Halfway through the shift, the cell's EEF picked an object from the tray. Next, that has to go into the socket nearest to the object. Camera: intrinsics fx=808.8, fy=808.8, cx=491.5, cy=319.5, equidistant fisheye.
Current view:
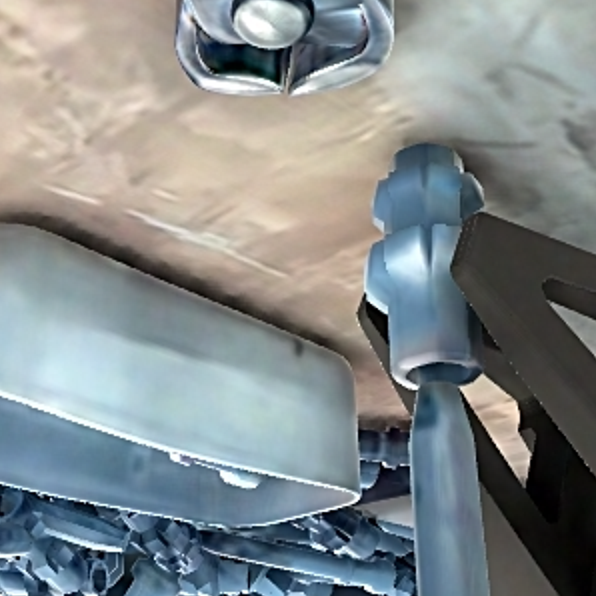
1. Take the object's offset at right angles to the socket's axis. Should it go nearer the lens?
Yes
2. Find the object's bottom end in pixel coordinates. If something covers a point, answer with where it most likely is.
(437, 389)
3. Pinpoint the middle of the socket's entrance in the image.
(438, 374)
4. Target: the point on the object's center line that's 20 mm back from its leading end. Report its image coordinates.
(446, 507)
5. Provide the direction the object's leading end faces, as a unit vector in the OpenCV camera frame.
[-0.10, -0.86, 0.50]
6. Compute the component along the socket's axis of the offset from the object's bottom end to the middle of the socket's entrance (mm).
1.8 mm
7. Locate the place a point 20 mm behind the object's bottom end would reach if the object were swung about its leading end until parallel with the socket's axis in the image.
(447, 509)
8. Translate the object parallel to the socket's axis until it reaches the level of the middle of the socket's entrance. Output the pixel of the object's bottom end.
(436, 379)
